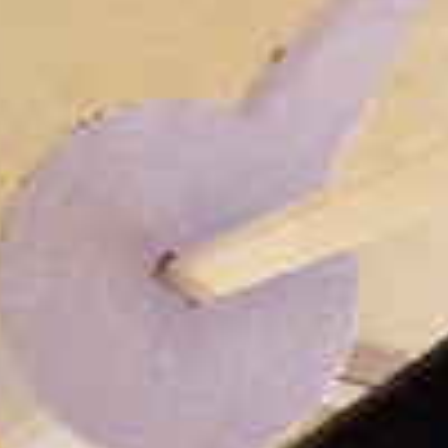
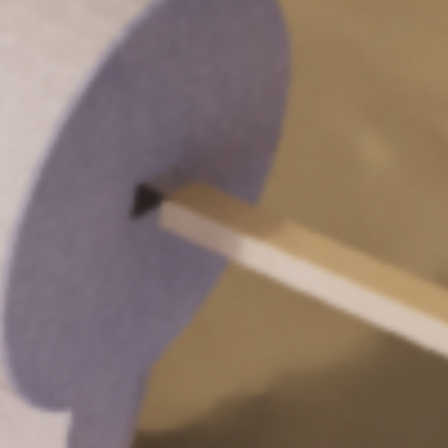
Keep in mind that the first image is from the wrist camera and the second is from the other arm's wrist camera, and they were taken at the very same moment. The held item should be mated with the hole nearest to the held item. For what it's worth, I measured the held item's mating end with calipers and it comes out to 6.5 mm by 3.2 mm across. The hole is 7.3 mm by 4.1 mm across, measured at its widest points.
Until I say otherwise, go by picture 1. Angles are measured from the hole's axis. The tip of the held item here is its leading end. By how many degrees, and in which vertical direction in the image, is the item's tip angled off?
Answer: 4.5° up
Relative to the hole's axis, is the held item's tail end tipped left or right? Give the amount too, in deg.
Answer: left, 1.3°
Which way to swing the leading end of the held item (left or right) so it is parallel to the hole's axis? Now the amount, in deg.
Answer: left, 1.3°
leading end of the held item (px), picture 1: (188, 279)
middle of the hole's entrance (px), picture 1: (181, 278)
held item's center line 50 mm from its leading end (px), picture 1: (281, 233)
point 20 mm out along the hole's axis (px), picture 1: (218, 249)
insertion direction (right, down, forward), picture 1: [-0.29, 0.36, 0.89]
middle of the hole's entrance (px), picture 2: (154, 192)
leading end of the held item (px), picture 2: (178, 203)
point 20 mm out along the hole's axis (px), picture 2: (322, 277)
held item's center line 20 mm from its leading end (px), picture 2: (347, 276)
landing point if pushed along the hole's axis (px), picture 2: (152, 190)
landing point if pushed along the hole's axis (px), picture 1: (182, 283)
